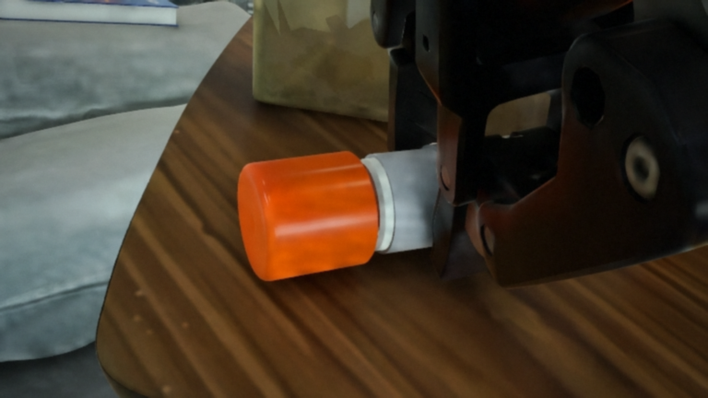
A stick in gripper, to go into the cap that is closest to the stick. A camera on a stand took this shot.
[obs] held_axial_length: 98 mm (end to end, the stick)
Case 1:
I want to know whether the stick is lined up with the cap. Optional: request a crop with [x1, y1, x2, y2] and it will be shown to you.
[270, 90, 440, 260]
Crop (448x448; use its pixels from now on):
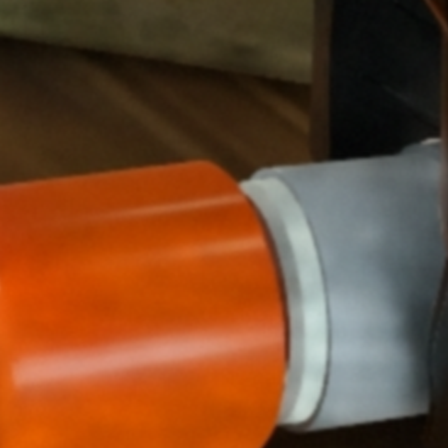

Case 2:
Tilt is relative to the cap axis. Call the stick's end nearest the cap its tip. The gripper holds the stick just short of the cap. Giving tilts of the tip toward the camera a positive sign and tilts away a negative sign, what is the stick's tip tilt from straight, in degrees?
-4°

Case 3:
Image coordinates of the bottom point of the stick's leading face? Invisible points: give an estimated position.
(263, 427)

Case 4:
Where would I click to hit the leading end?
(246, 304)

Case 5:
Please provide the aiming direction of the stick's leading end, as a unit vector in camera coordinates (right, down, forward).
[-0.94, 0.12, -0.32]

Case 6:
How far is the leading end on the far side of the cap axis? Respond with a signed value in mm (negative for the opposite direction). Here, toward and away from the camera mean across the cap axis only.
0

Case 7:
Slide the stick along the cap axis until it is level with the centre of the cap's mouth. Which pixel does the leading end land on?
(220, 309)

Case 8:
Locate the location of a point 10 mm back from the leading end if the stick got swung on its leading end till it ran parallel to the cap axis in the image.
(343, 289)

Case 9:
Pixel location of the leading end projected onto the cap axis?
(245, 305)

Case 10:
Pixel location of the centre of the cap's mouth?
(220, 309)

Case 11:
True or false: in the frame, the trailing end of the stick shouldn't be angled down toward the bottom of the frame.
True

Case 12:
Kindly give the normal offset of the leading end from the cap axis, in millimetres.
0

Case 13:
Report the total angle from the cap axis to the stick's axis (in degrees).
4
